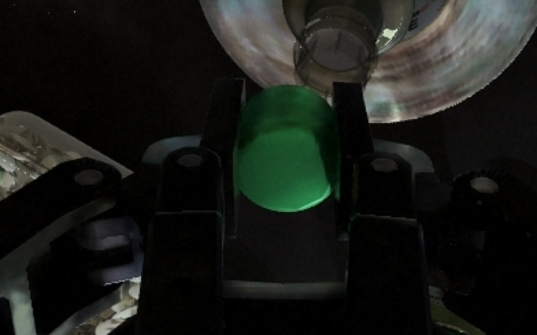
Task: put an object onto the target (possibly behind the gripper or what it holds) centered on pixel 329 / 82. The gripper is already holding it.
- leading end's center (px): (287, 127)
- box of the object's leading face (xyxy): [237, 83, 337, 168]
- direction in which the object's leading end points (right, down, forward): [-0.01, -0.42, 0.91]
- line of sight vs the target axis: 26.6 deg
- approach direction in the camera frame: [0.14, -0.38, 0.91]
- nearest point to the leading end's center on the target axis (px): (320, 119)
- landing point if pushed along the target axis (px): (299, 89)

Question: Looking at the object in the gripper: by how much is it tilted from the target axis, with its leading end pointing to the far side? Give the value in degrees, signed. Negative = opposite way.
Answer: -0.1

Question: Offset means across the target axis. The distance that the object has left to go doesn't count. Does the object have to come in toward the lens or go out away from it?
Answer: in

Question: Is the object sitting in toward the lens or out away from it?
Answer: out

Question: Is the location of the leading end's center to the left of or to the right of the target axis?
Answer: left

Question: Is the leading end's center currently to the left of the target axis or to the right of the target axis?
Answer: left
